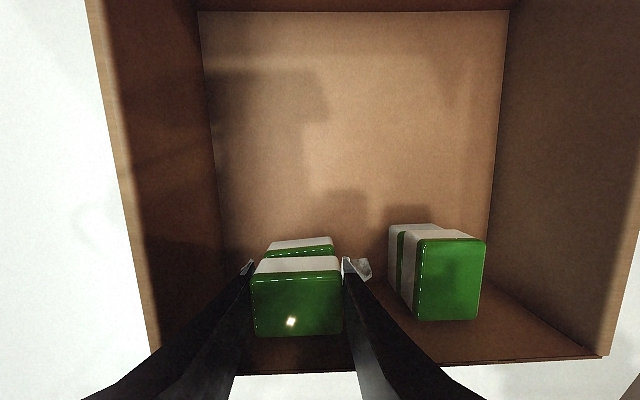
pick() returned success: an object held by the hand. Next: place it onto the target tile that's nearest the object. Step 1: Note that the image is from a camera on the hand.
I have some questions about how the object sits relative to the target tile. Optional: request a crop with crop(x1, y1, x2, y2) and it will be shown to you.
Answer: crop(250, 210, 380, 340)
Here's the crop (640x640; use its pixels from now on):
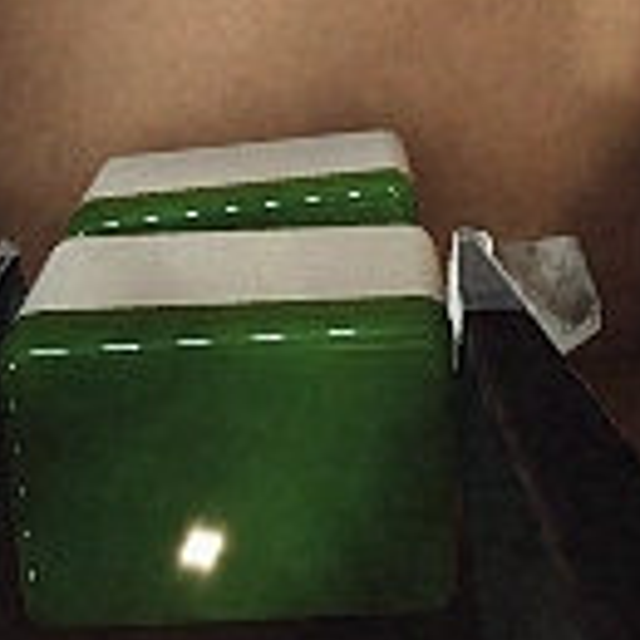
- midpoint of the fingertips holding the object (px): (242, 300)
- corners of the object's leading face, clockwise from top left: (54, 231), (430, 217), (433, 461), (79, 476)
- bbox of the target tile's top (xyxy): [60, 185, 436, 459]
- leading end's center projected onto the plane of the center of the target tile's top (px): (253, 324)
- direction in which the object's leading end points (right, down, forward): [-0.02, -0.20, 0.98]
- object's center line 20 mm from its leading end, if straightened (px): (234, 466)
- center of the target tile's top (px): (252, 325)
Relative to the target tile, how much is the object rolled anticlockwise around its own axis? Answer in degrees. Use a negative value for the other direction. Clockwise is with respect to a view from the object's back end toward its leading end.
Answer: -3.5
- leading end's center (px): (250, 350)
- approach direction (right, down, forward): [-0.02, -0.16, 0.99]
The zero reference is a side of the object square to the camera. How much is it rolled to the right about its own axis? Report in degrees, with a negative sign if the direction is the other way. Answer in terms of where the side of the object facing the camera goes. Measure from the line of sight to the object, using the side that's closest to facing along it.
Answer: -9.2
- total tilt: 2.6 deg
